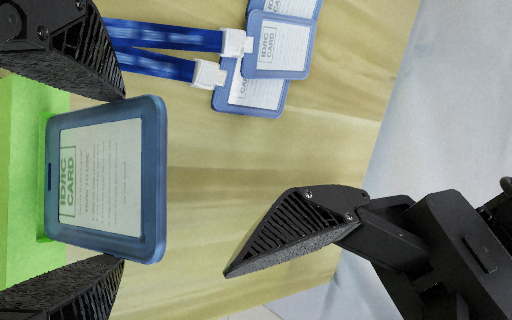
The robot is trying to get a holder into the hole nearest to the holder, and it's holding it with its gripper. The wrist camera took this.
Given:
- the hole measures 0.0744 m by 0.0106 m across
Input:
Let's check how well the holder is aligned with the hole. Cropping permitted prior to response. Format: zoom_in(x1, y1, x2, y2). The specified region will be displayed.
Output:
zoom_in(0, 40, 260, 300)
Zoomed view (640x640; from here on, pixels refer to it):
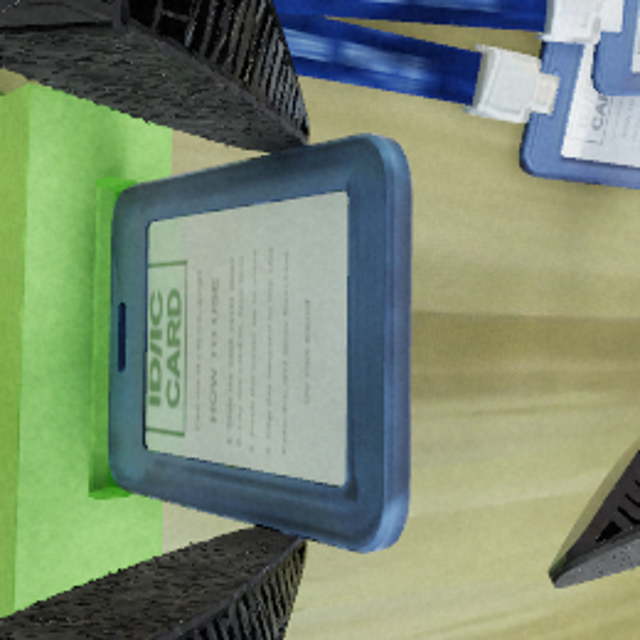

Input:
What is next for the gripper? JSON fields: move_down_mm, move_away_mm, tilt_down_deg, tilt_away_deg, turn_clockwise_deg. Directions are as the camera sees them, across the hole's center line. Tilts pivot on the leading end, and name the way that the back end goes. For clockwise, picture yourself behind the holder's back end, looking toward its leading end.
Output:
{"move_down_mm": -0.1, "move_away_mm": 0.2, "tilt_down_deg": -1, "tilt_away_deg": 1, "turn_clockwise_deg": 1}
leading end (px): (119, 337)
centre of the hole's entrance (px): (117, 337)
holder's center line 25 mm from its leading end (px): (166, 338)
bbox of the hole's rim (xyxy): [88, 175, 144, 501]
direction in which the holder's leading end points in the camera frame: [-0.74, 0.02, 0.67]
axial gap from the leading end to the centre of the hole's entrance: 1.9 mm
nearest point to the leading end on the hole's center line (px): (120, 336)
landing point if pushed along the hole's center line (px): (115, 337)
